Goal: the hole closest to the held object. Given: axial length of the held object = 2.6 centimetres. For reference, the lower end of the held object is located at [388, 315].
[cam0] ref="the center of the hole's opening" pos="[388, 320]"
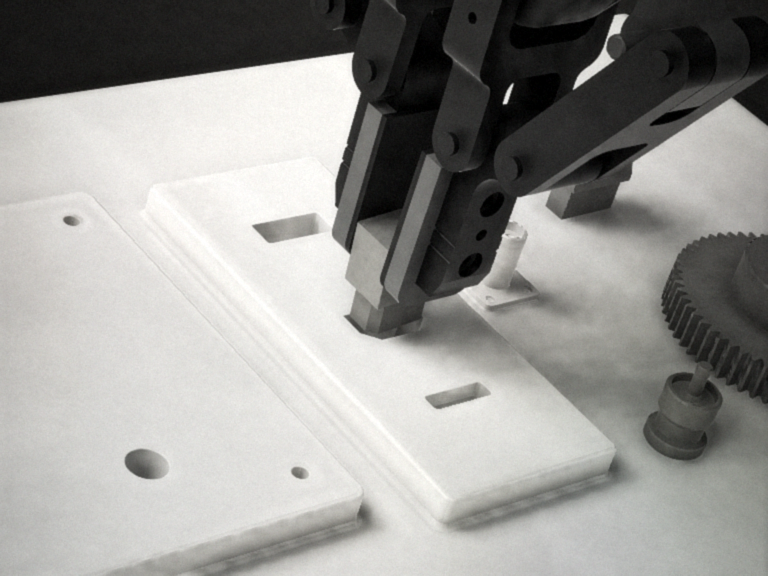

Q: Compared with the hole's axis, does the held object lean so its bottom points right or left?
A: right
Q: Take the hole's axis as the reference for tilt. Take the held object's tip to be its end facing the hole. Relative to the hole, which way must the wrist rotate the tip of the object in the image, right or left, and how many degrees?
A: Left, 3 degrees
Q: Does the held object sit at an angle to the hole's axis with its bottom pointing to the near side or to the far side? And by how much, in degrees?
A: 4° to the far side
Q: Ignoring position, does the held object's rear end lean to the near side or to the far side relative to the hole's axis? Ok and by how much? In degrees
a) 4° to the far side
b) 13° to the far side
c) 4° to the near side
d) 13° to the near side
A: c
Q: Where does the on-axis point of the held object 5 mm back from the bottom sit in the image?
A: [392, 298]
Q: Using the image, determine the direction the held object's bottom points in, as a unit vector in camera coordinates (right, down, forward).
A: [-0.19, 0.77, 0.61]
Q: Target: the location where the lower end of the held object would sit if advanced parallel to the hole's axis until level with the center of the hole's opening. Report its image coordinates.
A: [387, 320]
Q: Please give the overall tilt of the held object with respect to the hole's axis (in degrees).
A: 5
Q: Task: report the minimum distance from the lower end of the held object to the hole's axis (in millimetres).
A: 0
